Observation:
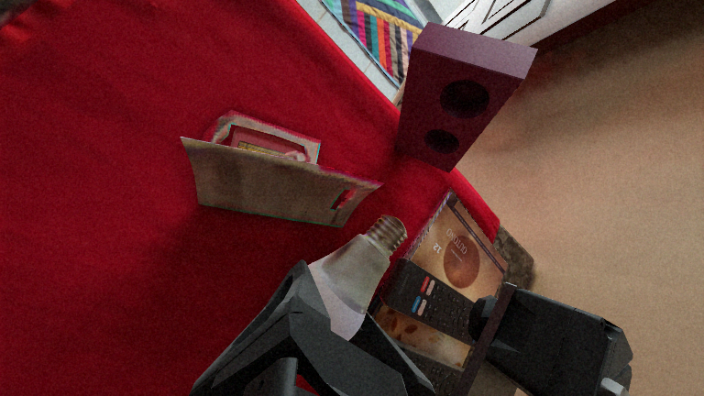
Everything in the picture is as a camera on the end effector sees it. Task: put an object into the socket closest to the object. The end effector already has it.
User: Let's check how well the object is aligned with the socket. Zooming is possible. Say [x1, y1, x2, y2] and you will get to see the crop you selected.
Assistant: [270, 100, 540, 370]
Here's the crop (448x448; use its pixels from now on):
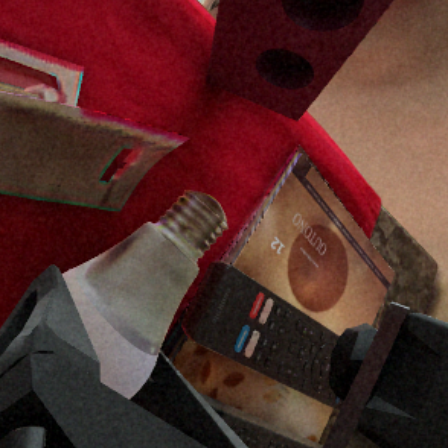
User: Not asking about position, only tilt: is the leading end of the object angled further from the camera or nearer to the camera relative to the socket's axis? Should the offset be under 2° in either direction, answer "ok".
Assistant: nearer
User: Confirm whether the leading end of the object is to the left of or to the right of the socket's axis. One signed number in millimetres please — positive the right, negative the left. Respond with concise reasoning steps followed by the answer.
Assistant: Leading end at (214, 200), socket at (283, 70)
Gap along the axis ≈ 79.8 mm
Pushed straight in, it lands at (283, 70)
Its miss has a component of 0.1 px to the left
Scale that way ≈ 1.98 px/mm
Offset = 0.1 / 1.98 = 0.1 mm
=> -0.1
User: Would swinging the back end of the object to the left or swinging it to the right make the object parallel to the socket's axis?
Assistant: right
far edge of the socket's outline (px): (275, 85)
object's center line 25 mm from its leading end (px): (178, 239)
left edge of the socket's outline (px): (256, 59)
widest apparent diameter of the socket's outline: 60 px
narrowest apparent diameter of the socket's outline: 38 px
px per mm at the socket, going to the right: 2.0
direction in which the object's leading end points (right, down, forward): [0.68, -0.72, 0.09]
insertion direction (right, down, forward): [0.51, -0.83, 0.23]
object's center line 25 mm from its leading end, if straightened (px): (188, 247)
